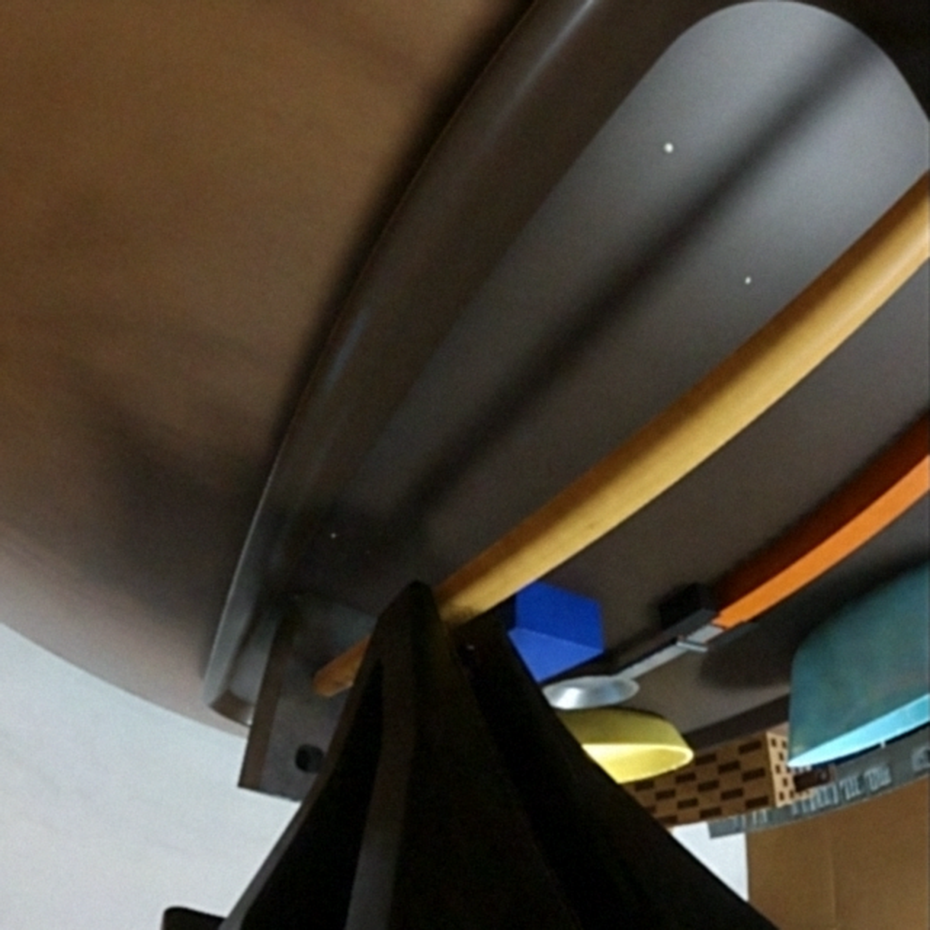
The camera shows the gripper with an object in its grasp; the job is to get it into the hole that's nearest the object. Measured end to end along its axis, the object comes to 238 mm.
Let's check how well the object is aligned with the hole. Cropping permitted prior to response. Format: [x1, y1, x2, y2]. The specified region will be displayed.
[250, 620, 400, 770]
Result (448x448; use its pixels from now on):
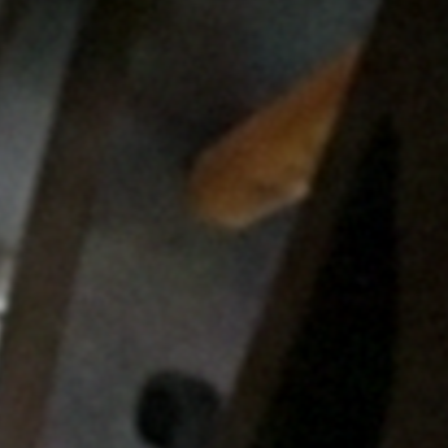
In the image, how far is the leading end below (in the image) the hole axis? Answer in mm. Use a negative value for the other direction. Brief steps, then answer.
Leading end at (219, 191), hole at (228, 162)
Gap along the axis ≈ 0.7 mm
Pushed straight in, it lands at (217, 193)
Its miss has a component of 32.5 px down in the image
Scale that way ≈ 9.74 px/mm
Offset = 32.5 / 9.74 = 3.3 mm
So: 3.3
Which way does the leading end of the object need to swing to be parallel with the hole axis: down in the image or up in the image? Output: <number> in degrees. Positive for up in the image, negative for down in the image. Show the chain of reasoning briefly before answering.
Leading end at (219, 191)
10 mm back along its center line: (255, 170)
If it were straight, that would be at (254, 171)
The difference has a component of 1.4 px up in the image
At about 10.47 px/mm, that's 1.4 / 10.47 = 0.1 mm
Its tail end leans asin(0.1 / 10) = 1° that way, so its leading end points down in the image
So: 1
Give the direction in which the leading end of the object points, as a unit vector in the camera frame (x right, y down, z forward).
[-0.56, 0.57, 0.60]
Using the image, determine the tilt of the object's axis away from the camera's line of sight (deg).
23
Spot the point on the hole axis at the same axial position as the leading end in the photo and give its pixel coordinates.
(230, 161)
